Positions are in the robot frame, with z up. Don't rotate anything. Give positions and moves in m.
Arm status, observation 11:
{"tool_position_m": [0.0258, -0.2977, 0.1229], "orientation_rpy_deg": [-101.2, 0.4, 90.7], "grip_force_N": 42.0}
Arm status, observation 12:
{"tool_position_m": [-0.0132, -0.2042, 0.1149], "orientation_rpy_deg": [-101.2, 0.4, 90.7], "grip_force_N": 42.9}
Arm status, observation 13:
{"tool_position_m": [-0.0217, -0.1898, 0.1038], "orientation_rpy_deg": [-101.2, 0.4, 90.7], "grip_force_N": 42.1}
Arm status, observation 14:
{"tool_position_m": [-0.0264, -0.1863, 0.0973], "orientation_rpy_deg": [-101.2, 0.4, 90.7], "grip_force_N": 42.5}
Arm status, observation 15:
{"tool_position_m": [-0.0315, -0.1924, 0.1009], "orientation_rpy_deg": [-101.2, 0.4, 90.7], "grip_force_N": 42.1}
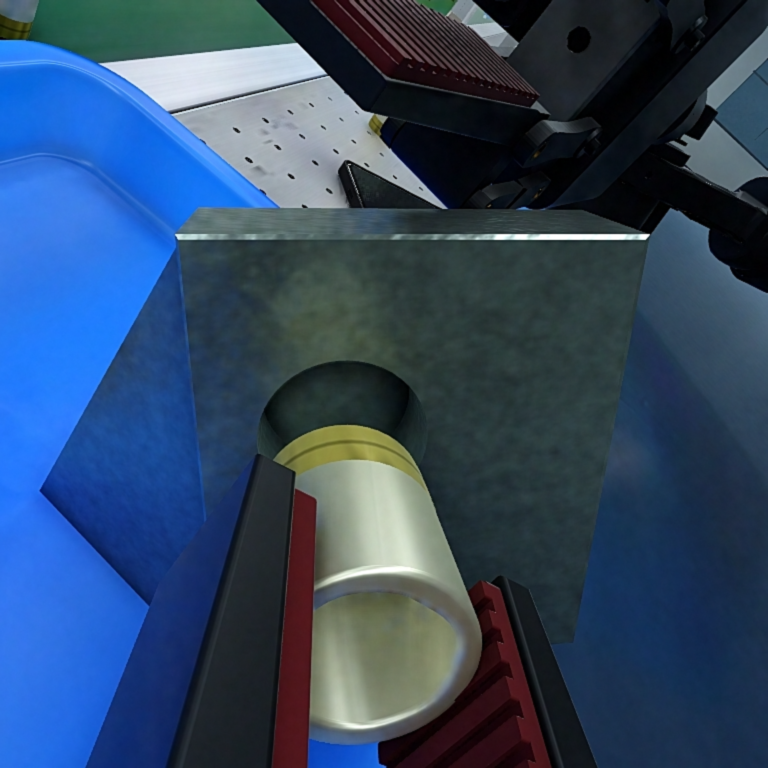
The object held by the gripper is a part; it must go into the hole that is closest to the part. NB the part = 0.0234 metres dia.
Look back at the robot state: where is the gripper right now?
[-0.0315, -0.1924, 0.1009]

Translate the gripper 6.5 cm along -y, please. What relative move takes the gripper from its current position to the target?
[0.0000, -0.0650, 0.0000]

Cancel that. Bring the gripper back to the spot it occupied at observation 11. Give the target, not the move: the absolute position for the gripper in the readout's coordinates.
[0.0258, -0.2977, 0.1229]
